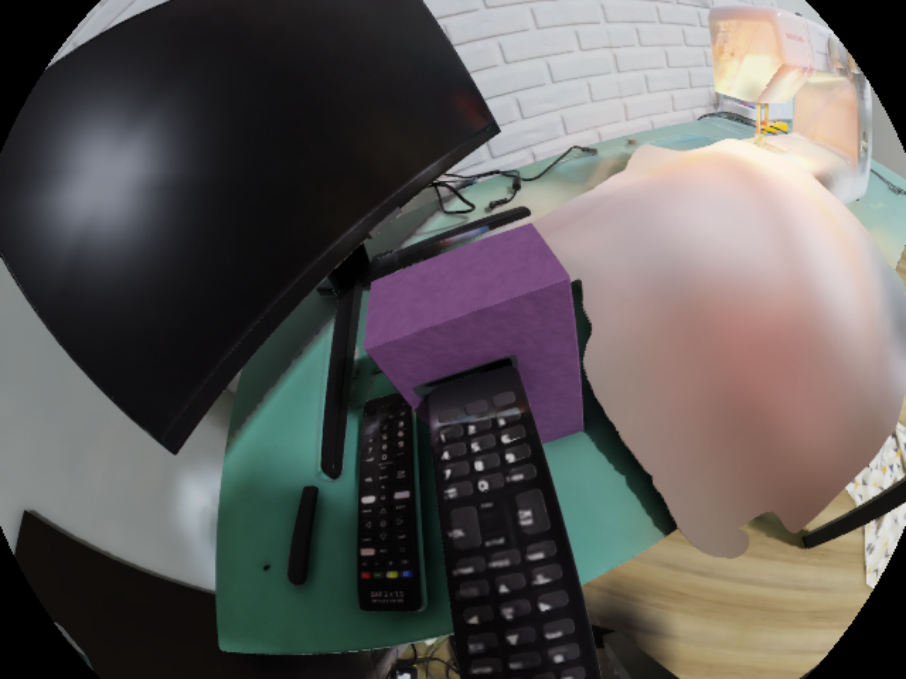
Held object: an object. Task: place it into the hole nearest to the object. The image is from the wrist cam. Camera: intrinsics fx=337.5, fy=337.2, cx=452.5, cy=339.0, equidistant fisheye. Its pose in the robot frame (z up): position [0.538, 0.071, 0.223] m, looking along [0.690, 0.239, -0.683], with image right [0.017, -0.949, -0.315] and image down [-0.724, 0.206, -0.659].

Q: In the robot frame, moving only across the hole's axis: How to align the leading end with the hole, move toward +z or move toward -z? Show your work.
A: Move to the right ≈ -2.8 mm, along [0.14, -0.98, -0.16]
Move away from the viewer ≈ -2.3 mm, along [-0.02, 0.16, -0.99]
z: -2.8 × -0.16 + -2.3 × -0.99 = 2.7 mm
=> +z

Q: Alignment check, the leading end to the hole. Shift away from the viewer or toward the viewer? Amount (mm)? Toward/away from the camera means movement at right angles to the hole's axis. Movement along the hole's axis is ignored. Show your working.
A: Leading end at (474, 385), hole at (468, 383)
Gap along the axis ≈ 0.1 mm
Pushed straight in, it lands at (474, 385)
Its miss has a component of 2.9 px away from the viewer
Scale that way ≈ 1.24 px/mm
Offset = 2.9 / 1.24 = 2.3 mm
=> 2.3 mm toward

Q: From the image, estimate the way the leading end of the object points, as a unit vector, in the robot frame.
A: [0.99, 0.14, 0.01]

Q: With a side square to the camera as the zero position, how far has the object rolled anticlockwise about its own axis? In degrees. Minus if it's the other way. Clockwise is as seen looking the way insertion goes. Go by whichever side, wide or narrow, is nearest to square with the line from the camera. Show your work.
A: Across its leading end, its midline runs from (435, 397) to (514, 372)
Square to the camera, that would run from (433, 393) to (515, 376)
So it's rolled about 9° anticlockwise
=> +9

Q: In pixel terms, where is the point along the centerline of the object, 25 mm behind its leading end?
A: (483, 428)

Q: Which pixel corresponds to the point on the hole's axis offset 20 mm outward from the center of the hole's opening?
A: (474, 417)

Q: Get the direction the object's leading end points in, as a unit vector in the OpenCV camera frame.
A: [-0.12, -0.69, 0.71]

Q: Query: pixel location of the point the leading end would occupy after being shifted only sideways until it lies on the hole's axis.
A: (468, 383)

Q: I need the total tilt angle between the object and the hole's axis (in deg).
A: 0
